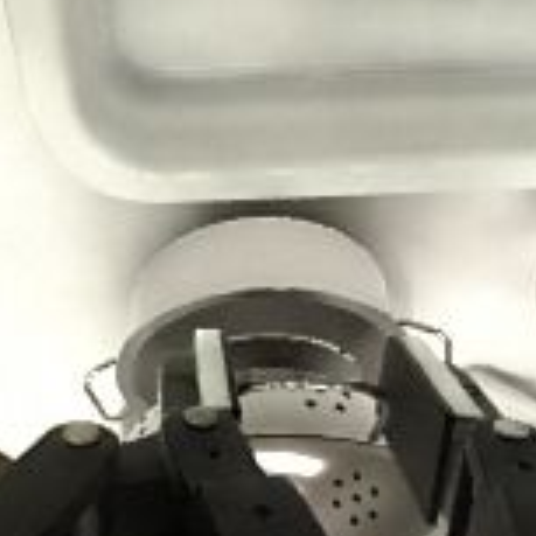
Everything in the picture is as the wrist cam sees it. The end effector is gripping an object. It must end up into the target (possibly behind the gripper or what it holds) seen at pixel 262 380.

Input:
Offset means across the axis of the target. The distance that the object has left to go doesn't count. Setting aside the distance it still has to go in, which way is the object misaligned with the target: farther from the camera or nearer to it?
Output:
Nearer
